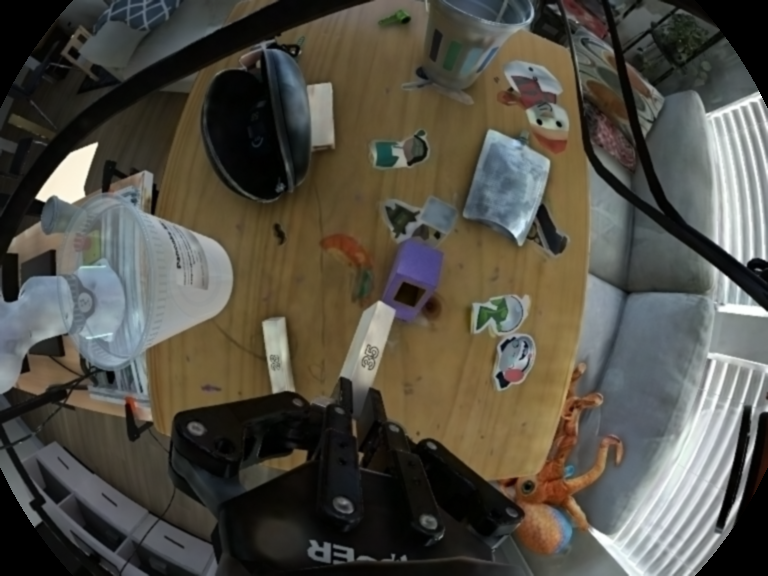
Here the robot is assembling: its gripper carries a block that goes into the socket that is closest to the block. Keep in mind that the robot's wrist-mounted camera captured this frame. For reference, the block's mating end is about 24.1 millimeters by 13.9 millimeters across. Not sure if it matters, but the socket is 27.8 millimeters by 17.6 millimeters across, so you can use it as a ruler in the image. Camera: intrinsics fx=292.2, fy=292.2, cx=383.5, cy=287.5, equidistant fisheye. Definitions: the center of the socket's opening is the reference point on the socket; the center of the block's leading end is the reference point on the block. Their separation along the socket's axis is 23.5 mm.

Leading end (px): (379, 310)
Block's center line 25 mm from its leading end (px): (368, 343)
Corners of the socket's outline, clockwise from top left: (403, 281), (426, 290), (414, 307), (393, 299)
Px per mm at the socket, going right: 1.3
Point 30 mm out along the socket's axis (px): (399, 330)
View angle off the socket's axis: 57.2°
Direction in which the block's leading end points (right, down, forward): [0.28, -0.80, 0.53]
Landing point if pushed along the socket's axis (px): (388, 283)
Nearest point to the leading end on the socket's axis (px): (401, 322)
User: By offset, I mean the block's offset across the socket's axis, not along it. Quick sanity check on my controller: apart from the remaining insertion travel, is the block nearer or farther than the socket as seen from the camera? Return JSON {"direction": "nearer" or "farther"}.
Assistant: {"direction": "nearer"}
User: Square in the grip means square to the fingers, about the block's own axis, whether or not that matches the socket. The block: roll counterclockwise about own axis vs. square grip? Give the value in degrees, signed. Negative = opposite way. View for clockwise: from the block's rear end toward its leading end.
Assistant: -8.4
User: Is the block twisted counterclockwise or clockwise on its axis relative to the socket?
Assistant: Clockwise
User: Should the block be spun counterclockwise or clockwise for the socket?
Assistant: Counterclockwise
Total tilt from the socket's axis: 1.2°
